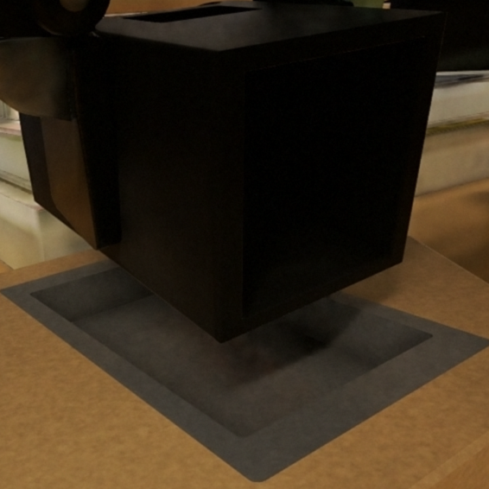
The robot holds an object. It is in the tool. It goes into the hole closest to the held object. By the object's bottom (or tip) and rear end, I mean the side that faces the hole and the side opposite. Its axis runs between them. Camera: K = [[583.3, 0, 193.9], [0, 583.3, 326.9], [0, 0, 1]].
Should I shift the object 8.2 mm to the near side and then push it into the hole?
Not yet. Swing the object's rear end 9° to the far side, pivoting on its bottom. Roll it 3° counterclockwise, as seen from its rear end. Then make that move, and guide it straight in.

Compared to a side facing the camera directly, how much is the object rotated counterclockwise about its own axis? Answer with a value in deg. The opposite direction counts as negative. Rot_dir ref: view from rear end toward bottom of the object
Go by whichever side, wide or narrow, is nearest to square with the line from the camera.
33
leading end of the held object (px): (193, 228)
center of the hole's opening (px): (201, 311)
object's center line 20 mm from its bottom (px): (187, 138)
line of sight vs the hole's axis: 67°
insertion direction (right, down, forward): [0.08, 0.90, 0.42]
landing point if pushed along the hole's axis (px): (198, 297)
